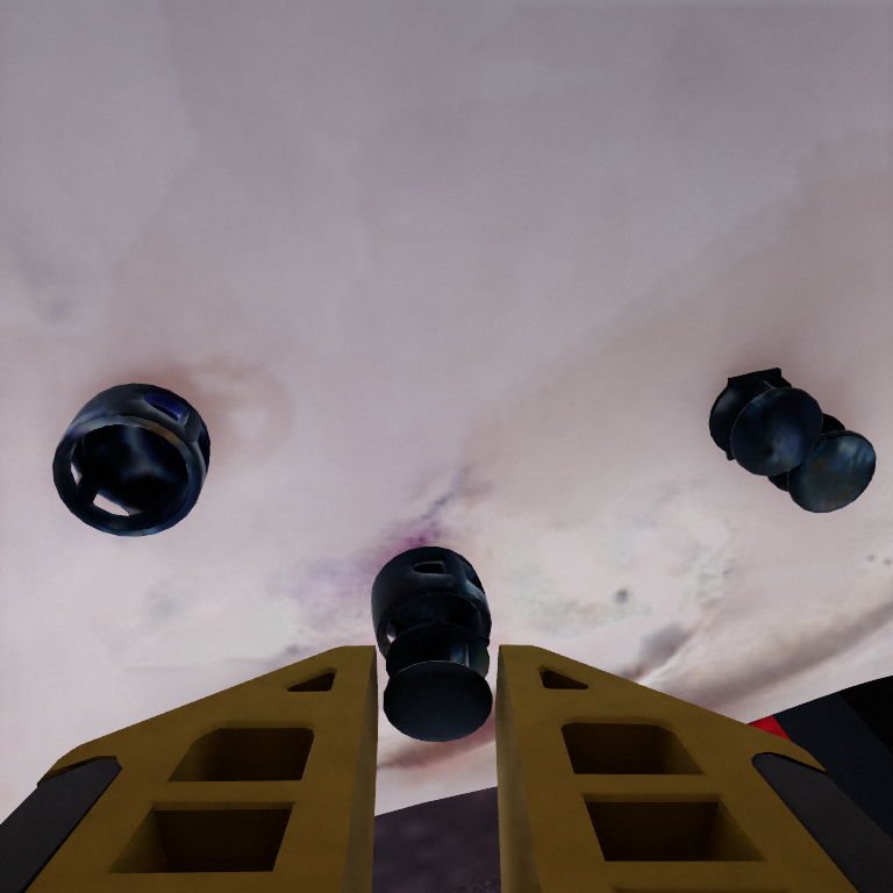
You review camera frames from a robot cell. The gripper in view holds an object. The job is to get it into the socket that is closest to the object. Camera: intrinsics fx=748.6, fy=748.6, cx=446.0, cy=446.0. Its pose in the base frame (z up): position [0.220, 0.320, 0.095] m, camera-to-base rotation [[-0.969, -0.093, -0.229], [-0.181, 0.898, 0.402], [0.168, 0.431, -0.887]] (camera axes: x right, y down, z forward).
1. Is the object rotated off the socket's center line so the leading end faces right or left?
Right
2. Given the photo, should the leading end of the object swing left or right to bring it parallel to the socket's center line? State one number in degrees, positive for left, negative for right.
10
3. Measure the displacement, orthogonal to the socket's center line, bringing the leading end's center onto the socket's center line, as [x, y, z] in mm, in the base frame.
[-1.4, 2.4, 0.0]
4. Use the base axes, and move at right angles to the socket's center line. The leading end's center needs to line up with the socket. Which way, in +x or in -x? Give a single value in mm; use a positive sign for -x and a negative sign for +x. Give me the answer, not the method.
1.4
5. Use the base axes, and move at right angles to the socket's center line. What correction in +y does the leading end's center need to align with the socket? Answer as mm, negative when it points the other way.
2.4
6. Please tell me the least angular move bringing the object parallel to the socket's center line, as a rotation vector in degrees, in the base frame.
[7, -8, 0]
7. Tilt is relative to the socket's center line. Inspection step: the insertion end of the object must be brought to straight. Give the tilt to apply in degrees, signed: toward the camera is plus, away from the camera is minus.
-4°
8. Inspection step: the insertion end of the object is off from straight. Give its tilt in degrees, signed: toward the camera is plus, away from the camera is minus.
4°
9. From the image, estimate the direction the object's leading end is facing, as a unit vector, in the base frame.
[-0.13, -0.13, -0.98]
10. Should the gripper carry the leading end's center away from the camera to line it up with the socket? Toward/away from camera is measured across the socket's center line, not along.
Yes
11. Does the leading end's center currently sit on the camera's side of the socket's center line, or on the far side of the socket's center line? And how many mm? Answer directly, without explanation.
Camera's side, 2.7 mm
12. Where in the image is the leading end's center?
(437, 659)
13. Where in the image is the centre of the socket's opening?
(435, 634)
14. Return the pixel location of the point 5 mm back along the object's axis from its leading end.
(437, 690)
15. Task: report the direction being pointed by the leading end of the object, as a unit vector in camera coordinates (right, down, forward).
[-0.01, -0.52, 0.85]
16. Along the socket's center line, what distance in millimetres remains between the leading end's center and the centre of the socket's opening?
7.7 mm
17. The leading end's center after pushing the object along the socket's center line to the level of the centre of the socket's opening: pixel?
(428, 620)
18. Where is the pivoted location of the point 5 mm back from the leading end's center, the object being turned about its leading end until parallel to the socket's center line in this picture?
(444, 687)
